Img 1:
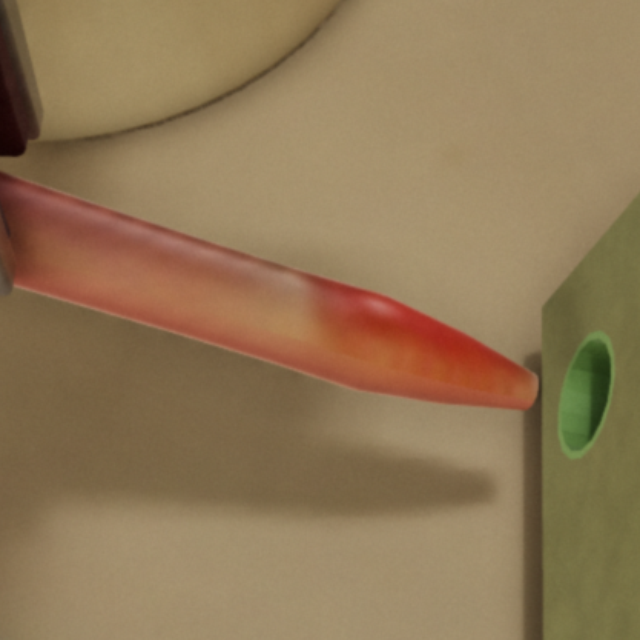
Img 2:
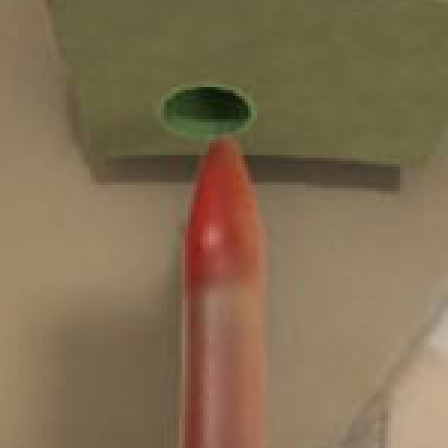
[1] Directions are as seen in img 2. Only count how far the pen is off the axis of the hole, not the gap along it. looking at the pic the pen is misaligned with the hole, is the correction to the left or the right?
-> to the left
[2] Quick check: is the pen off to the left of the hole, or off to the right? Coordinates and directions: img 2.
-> It's off to the right.
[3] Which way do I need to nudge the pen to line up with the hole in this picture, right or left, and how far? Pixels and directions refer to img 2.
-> Left, 2.4 mm
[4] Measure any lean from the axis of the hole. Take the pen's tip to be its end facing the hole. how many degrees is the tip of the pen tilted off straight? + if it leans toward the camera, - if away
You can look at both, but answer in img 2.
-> -8°
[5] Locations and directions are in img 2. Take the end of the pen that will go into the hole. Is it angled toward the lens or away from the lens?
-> Away from the lens
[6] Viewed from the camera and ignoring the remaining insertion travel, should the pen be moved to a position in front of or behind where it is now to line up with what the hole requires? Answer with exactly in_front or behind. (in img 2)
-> behind
